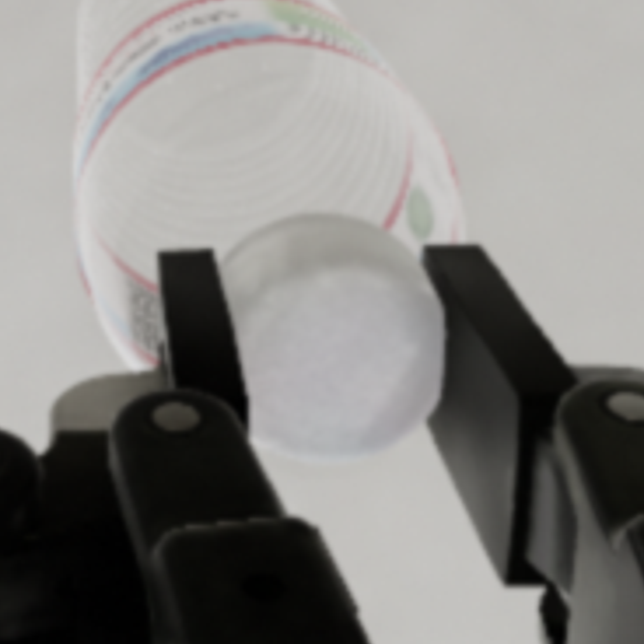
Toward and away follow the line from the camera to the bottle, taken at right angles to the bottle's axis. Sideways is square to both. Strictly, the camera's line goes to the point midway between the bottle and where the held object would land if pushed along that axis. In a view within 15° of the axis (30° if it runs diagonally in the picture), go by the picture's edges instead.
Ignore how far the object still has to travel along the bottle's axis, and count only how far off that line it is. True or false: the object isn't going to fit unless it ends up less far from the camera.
False
